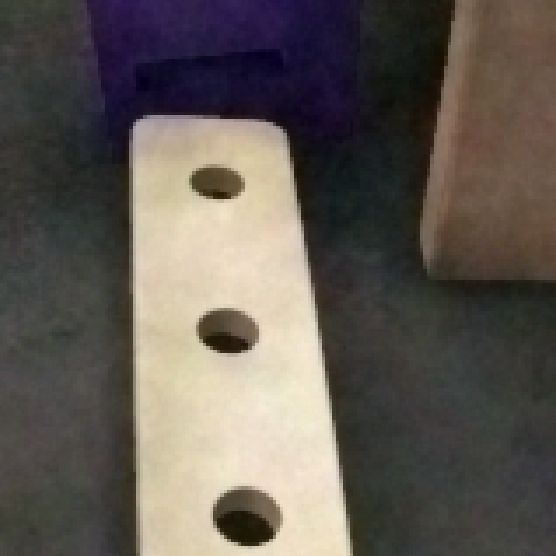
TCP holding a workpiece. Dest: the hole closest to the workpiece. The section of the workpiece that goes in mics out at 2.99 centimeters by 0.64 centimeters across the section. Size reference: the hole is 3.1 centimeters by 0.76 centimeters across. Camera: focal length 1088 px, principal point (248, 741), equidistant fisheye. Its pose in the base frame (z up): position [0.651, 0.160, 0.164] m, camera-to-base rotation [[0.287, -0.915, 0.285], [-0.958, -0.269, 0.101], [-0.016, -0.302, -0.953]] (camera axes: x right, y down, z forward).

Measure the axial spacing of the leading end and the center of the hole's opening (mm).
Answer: 15.2
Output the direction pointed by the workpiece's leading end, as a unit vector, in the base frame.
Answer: [0.93, 0.36, -0.05]
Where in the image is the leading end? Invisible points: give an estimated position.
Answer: (206, 127)
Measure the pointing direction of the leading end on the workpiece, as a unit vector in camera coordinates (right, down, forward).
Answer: [-0.07, -0.93, 0.35]
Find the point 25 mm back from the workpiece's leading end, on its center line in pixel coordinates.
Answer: (213, 207)
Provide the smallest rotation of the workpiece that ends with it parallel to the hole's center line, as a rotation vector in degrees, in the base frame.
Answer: [1, -3, 4]
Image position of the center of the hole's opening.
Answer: (210, 69)
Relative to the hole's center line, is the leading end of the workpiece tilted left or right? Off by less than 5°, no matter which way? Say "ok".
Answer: ok
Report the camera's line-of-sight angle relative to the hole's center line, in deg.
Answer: 37
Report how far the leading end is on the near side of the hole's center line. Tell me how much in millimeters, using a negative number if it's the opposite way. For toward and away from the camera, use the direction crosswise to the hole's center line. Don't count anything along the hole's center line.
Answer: -2.8
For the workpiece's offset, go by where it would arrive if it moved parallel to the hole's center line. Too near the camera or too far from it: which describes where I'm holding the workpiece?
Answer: Too far from it.
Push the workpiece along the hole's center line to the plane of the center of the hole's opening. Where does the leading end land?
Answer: (197, 82)
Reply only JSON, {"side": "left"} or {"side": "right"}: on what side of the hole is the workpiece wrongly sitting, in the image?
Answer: {"side": "left"}
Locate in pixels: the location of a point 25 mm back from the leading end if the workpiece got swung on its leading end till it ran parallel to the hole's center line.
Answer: (222, 211)
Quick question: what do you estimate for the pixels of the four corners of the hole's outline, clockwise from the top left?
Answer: (132, 64), (287, 48), (286, 76), (135, 92)
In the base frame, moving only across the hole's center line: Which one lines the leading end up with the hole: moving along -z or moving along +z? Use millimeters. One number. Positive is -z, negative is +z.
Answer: -3.1
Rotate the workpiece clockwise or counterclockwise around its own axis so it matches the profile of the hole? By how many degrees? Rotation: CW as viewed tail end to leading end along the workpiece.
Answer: 8° counterclockwise
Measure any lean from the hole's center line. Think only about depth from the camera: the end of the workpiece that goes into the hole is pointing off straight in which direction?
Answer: Away from the camera
